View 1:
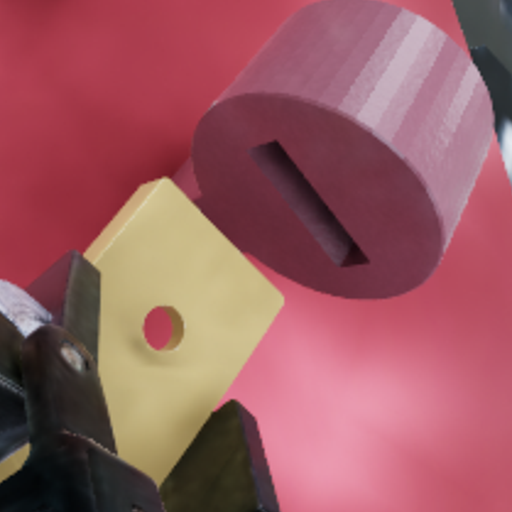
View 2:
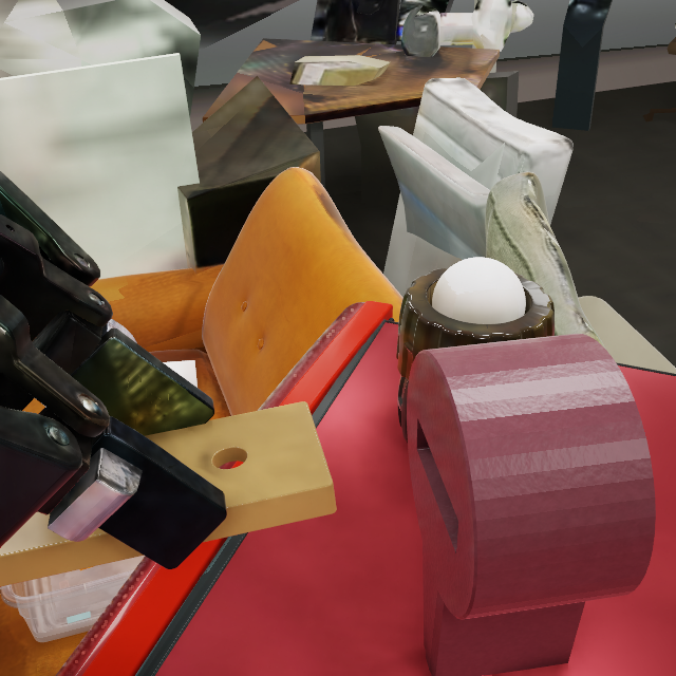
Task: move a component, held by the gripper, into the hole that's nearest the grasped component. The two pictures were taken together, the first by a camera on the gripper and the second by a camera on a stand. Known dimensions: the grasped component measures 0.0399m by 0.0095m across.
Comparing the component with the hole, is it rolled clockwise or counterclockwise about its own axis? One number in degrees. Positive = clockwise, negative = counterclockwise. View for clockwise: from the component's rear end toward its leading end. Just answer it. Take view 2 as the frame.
-3
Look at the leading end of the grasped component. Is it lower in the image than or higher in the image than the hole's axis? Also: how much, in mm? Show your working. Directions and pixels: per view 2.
Leading end at [321, 453], hole at [435, 481]
Gap along the axis ≈ 28.0 mm
Pushed straight in, it lands at [421, 441]
Its miss has a component of 42.3 px up in the image
Scale that way ≈ 3.76 px/mm
Offset = 42.3 / 3.76 = 11.2 mm
=> 11.2 mm higher
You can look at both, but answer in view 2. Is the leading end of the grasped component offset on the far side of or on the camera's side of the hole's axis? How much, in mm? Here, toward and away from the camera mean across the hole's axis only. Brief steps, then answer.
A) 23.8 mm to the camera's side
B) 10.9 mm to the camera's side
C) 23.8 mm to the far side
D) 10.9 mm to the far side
View 2: leading end at [321, 453], hole at [435, 481]
View 1: leading end at [216, 242], hole at [309, 208]
Let g be the gap along the axis, d the offset away from view 2's camera, and s the offset downward in view 2
s ≈ -11.2 mm
In view 2 it looks 29.7 mm out along the axis: 0.98 g + 0.21 d + 0.01 s = 29.7
In view 1 it looks -12.7 mm across the axis (right is positive): -0.98 d + 0.18 s = -12.7
Solving: g = 28.1 mm, d = 10.9 mm
=> D
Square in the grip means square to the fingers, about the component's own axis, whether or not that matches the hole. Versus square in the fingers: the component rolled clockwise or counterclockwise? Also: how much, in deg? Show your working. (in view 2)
Across its leading end, its midline runs from [319, 439] to [323, 467]
Square in the fingers, that would run from [319, 438] to [323, 467]
So it's rolled about 1° clockwise
=> 1 degree clockwise
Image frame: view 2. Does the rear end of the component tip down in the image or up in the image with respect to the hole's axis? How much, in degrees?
5 degrees down
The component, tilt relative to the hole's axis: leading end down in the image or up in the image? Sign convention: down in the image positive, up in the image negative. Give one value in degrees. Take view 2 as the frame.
-5
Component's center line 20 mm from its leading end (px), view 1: [164, 312]
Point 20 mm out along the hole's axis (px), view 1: [271, 266]
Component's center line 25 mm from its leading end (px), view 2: [230, 472]
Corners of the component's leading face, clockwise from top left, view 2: [306, 400], [334, 484], [337, 513], [310, 426]
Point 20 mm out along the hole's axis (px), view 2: [360, 491]
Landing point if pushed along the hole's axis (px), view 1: [276, 160]
